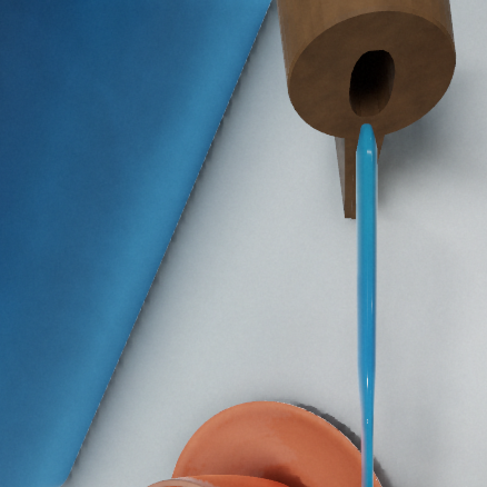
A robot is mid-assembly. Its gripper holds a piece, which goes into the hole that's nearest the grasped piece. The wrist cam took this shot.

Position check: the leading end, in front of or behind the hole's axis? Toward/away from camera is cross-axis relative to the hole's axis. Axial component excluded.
In front

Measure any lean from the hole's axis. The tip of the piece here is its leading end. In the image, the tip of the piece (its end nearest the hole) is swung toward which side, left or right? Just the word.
right

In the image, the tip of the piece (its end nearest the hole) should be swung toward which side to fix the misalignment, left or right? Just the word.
left

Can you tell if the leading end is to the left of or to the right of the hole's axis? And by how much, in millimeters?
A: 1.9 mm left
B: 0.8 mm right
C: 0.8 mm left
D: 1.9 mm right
A

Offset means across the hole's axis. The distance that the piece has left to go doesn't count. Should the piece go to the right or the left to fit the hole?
It should go to the right.

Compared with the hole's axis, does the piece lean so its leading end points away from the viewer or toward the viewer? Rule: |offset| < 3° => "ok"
Toward

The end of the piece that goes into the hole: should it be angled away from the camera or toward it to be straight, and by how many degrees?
Away from the camera, 9°
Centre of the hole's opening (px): (371, 86)
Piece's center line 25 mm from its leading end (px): (366, 269)
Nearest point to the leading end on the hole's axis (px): (378, 140)
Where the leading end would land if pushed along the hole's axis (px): (359, 71)
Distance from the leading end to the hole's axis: 4.9 mm
